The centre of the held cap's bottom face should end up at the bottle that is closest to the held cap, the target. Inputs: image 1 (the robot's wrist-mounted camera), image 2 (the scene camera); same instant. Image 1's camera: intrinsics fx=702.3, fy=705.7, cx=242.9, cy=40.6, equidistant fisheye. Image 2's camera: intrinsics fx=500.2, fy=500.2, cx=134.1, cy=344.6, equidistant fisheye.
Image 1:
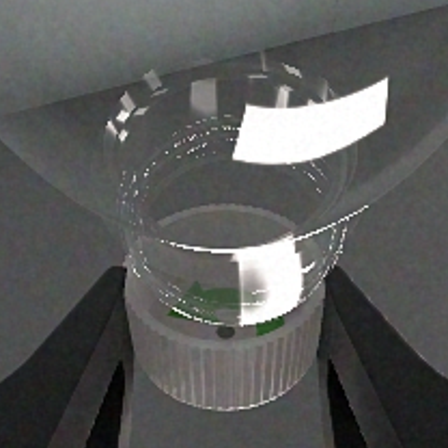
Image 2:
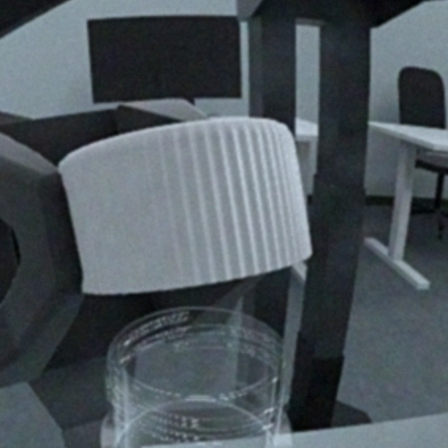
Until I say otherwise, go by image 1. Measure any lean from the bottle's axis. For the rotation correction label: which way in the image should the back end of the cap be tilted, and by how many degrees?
Right, 2°
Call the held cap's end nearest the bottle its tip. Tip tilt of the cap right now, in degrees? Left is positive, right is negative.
-2°
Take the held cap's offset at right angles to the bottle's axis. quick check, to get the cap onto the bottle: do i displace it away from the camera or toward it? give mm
toward the camera, 2 mm
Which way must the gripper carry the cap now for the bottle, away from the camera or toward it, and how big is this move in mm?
Toward the camera, 2 mm.
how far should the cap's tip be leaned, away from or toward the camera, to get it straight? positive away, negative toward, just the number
-17°
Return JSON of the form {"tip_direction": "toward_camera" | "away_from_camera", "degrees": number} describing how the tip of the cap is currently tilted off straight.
{"tip_direction": "away_from_camera", "degrees": 17}
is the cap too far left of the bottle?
yes
